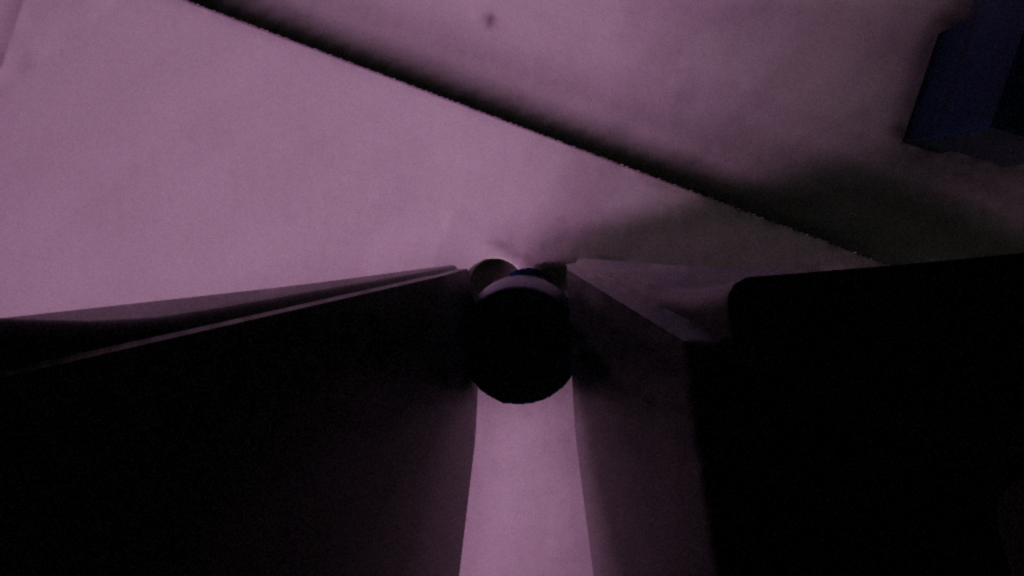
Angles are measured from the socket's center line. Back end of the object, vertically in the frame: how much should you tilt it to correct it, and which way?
7°, up

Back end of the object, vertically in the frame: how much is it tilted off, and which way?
7°, down

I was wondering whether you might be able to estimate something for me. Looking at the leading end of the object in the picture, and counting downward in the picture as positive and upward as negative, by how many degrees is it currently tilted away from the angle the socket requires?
-7°

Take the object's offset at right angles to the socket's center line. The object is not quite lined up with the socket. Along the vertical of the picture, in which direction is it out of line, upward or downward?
Downward

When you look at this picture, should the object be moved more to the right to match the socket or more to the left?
left

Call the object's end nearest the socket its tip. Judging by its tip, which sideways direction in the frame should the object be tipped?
Left
